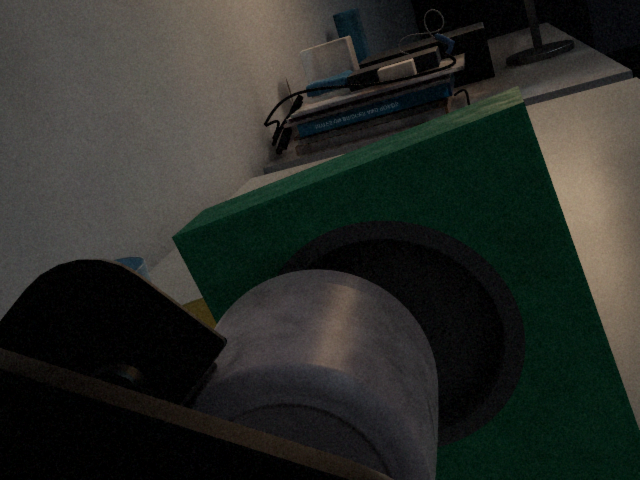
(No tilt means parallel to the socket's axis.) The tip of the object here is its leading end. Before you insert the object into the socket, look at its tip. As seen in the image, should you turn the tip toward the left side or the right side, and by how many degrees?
The right side, 4 degrees
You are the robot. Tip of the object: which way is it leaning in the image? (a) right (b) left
b
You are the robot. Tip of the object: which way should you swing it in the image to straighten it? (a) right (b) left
a
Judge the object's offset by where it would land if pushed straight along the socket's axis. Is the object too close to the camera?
No.
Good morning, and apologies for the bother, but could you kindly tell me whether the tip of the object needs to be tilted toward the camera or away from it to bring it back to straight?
Toward
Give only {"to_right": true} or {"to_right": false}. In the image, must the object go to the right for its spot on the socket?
{"to_right": true}
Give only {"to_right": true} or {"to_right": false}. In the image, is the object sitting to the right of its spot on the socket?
{"to_right": false}
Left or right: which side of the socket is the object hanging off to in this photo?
left
